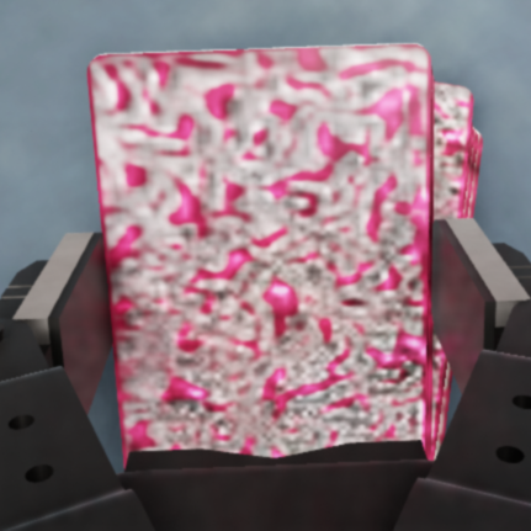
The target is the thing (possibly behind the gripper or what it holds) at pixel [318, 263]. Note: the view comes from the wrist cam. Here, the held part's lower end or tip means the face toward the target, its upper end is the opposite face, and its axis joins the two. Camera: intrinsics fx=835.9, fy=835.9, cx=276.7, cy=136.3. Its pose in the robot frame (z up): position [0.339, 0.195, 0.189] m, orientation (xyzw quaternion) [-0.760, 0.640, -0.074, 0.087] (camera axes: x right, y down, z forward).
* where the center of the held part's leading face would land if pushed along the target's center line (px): [276, 300]
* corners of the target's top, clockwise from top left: [222, 46], [479, 88], [427, 509], [140, 456]
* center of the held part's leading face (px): [276, 296]
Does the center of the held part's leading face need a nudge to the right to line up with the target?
yes
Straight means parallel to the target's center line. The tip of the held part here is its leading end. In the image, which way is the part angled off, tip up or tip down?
Tip up
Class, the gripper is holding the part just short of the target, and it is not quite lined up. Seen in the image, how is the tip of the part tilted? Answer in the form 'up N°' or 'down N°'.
up 29°
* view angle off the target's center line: 5°
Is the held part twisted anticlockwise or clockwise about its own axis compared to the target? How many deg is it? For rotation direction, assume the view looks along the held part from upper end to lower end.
anticlockwise, 13°
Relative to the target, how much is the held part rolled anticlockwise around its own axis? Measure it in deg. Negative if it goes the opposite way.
13
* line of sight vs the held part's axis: 26°
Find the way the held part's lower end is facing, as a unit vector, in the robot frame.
[0.47, 0.10, -0.88]
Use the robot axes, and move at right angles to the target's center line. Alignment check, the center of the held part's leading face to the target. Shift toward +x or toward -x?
+x
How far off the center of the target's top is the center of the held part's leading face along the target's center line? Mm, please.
Can't tell exactly from nearly end-on: about 14 to 34 mm. A look from the side would settle it.
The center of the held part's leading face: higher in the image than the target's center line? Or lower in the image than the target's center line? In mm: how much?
lower, 8 mm
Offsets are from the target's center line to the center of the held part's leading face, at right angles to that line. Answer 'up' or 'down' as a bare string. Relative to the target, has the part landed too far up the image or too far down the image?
down
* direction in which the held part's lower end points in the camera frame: [-0.02, -0.27, 0.96]
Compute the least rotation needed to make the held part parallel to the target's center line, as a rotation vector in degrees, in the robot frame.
[-6, 28, 0]
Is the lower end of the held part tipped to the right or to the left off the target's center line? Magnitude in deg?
left, 1°
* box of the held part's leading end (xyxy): [97, 61, 433, 500]
